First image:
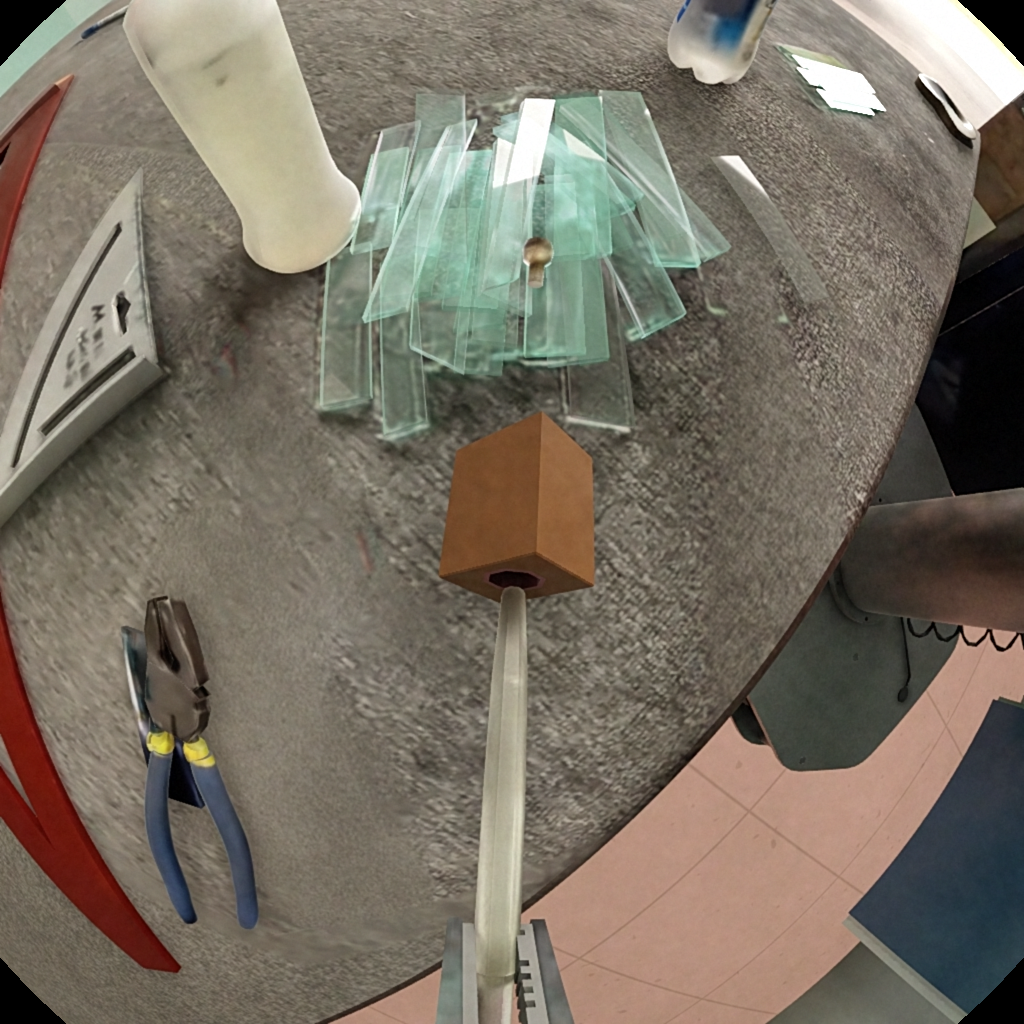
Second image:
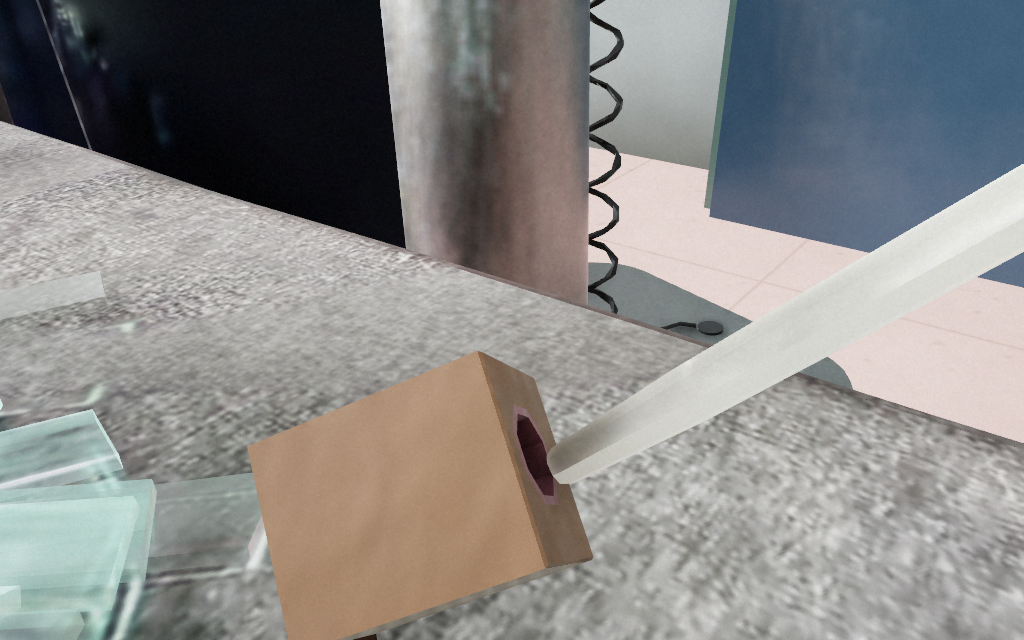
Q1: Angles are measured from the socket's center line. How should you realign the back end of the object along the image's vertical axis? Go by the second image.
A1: Tilt it down

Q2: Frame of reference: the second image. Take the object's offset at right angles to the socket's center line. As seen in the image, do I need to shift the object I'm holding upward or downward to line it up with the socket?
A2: upward

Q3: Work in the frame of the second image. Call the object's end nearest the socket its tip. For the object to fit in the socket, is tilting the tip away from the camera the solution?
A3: No

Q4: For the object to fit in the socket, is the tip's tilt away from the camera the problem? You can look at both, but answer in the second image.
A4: Yes

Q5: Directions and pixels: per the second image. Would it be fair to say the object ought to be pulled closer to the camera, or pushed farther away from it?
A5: pulled

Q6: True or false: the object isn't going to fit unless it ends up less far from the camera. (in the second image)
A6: True
